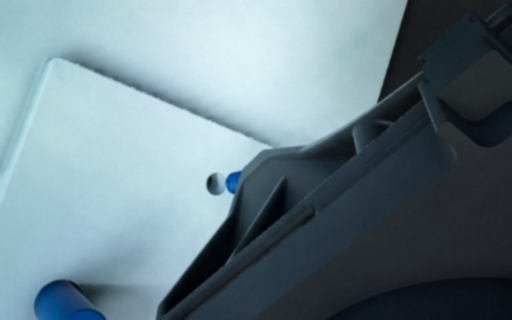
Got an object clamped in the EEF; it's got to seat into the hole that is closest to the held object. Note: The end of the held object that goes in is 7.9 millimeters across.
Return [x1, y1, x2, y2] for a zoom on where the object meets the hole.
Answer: [180, 140, 280, 240]
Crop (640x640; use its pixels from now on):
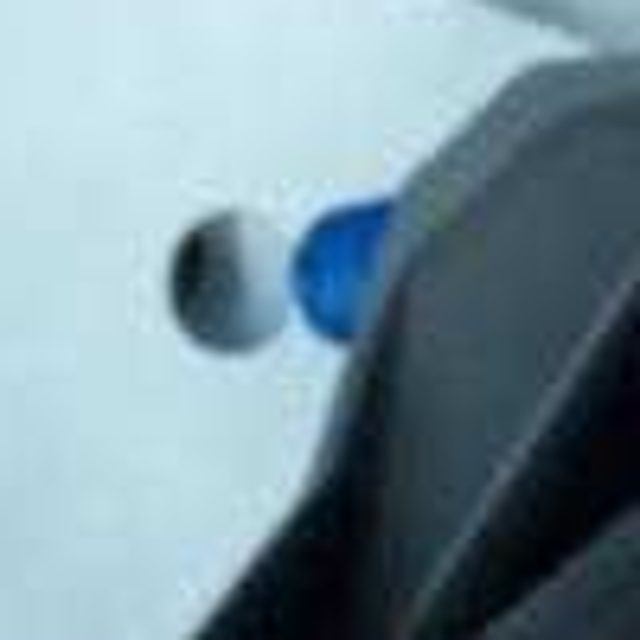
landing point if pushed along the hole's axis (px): (192, 251)
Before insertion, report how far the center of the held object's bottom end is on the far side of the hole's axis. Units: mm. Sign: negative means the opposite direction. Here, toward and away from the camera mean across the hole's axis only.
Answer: -3
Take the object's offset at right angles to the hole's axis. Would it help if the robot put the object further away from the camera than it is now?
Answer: Yes
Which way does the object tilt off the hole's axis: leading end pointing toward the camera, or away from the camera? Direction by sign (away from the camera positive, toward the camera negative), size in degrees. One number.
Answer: -3.7
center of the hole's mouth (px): (236, 281)
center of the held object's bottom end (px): (345, 277)
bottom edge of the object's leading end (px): (341, 346)
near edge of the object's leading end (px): (287, 266)
